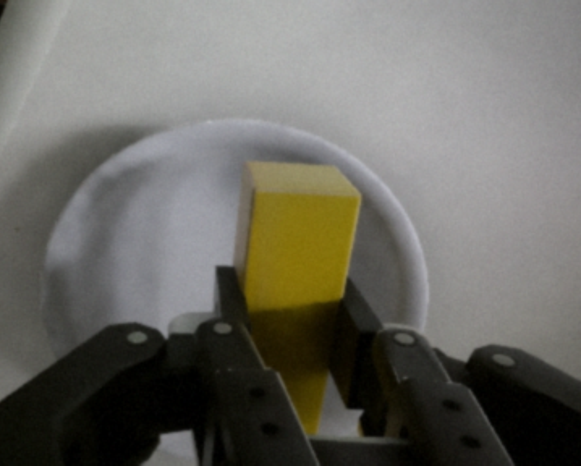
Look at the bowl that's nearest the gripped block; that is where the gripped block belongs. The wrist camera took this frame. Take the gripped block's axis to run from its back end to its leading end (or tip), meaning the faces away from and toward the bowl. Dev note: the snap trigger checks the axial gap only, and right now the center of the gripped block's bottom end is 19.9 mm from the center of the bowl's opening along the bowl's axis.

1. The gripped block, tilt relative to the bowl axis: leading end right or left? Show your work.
Leading end at (272, 289)
20 mm back along its center line: (283, 323)
If it were straight, that would be at (277, 321)
The difference has a component of 5.7 px right
At about 3.65 px/mm, that's 5.7 / 3.65 = 1.6 mm
Its back end leans asin(1.6 / 20) = 5° that way, so its leading end points left
Answer: Left

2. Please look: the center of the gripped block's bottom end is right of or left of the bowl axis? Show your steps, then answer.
Leading end at (272, 289), bowl at (228, 312)
Gap along the axis ≈ 19.9 mm
Pushed straight in, it lands at (268, 264)
Its miss has a component of 43.0 px right
Scale that way ≈ 2.87 px/mm
Offset = 43.0 / 2.87 = 15.0 mm
Answer: Right

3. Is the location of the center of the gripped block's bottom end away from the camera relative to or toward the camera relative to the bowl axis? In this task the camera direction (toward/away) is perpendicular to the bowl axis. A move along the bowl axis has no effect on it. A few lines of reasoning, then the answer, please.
Leading end at (272, 289), bowl at (228, 312)
Gap along the axis ≈ 19.9 mm
Pushed straight in, it lands at (268, 264)
Its miss has a component of 45.9 px toward the camera
Scale that way ≈ 2.57 px/mm
Offset = 45.9 / 2.57 = 17.9 mm
Answer: Toward
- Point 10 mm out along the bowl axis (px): (228, 326)
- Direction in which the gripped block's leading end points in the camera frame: [0.01, -0.37, 0.93]
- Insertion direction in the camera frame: [0.09, -0.35, 0.93]
